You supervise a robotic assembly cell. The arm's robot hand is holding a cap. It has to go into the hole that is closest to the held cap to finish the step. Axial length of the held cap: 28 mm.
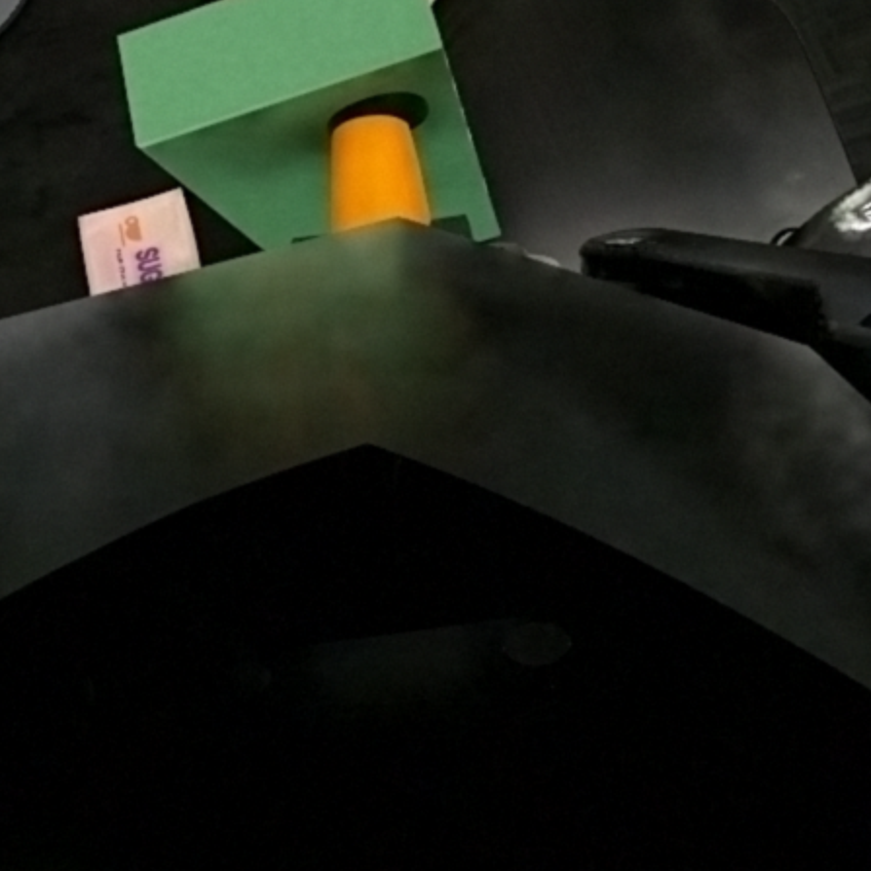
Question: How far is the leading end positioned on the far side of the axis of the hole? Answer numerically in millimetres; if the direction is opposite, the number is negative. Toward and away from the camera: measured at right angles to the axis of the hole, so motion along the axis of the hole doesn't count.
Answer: -3.7
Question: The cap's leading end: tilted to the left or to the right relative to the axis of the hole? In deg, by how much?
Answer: 8° right
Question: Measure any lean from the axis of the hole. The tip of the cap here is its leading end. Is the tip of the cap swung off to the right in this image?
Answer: Yes.
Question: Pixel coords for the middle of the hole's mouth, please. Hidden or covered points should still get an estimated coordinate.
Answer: [378, 120]
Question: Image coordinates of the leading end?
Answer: [370, 130]
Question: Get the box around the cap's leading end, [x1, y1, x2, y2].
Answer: [331, 113, 409, 145]
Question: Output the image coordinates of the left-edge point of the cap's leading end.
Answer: [331, 135]
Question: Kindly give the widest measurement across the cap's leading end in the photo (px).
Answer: 78
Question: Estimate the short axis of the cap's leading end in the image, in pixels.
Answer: 31
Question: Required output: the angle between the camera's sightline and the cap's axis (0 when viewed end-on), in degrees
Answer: 67
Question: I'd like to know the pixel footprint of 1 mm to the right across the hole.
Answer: 5.0
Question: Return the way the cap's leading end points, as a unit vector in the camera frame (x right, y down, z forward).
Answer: [-0.11, -0.95, 0.30]
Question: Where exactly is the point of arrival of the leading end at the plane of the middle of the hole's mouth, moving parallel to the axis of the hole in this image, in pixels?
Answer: [366, 114]
